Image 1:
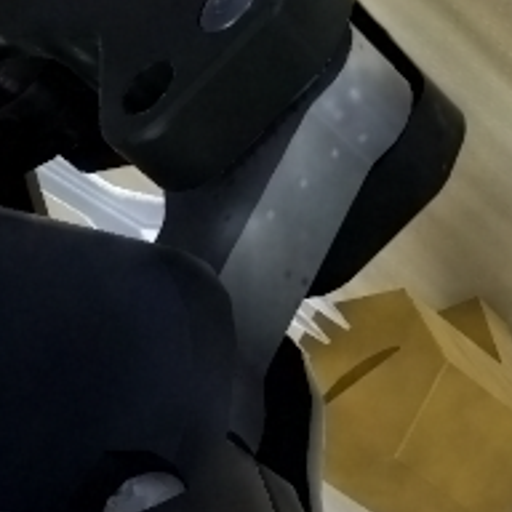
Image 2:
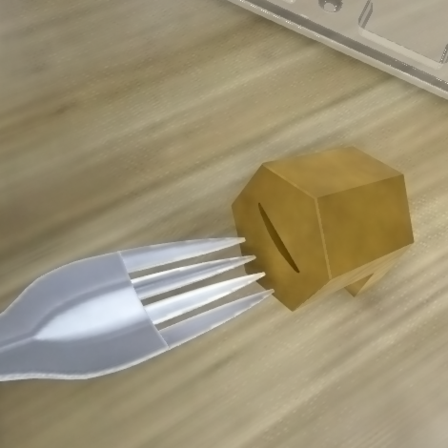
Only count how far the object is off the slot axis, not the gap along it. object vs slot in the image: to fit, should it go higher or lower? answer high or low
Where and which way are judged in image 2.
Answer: high

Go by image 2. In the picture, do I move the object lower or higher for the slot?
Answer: Move it higher in the picture.

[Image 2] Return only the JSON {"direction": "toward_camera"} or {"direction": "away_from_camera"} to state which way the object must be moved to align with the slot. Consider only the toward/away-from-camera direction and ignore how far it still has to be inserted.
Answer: {"direction": "toward_camera"}

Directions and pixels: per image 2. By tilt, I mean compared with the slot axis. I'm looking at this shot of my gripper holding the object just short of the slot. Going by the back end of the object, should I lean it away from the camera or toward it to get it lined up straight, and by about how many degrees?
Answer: Away from the camera, 3°

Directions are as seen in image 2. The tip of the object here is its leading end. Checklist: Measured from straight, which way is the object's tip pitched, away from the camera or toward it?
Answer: The tip is pitched 3° away from the camera.

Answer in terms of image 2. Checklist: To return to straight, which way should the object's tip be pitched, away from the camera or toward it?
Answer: The tip should be pitched 3° toward the camera.

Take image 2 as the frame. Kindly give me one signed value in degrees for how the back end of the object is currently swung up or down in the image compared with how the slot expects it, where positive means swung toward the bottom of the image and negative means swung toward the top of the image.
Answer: -2°
